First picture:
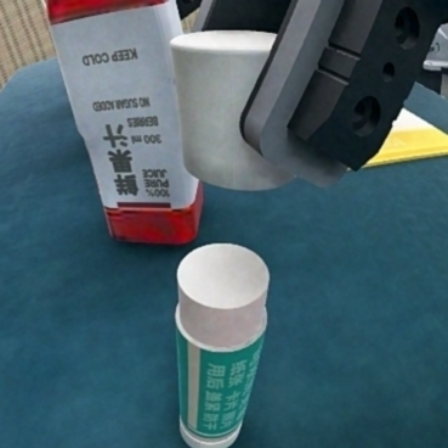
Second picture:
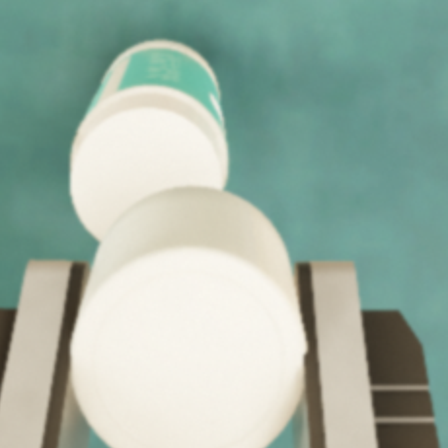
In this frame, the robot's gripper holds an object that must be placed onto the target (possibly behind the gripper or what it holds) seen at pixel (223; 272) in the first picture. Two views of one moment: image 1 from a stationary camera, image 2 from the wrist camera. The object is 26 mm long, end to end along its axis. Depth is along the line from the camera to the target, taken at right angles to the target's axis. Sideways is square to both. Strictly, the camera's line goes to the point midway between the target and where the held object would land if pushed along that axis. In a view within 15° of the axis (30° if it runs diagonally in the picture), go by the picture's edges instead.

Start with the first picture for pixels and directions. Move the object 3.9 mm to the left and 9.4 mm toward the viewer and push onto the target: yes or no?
No. Swing the object's rear end 2° to the left, pivoting on its leading end. Then make that move, and push it straight on.
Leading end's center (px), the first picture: [240, 161]
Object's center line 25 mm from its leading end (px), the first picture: [236, 42]
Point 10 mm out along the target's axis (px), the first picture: [223, 238]
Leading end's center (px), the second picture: [192, 282]
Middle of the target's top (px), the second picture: [146, 183]
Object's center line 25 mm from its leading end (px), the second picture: [188, 360]
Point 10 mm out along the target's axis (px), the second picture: [143, 198]
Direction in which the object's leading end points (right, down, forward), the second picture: [-0.03, -0.12, 0.99]
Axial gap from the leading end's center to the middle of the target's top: 23.5 mm
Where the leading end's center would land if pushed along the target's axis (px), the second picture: [192, 235]
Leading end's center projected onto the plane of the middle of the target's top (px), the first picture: [240, 247]
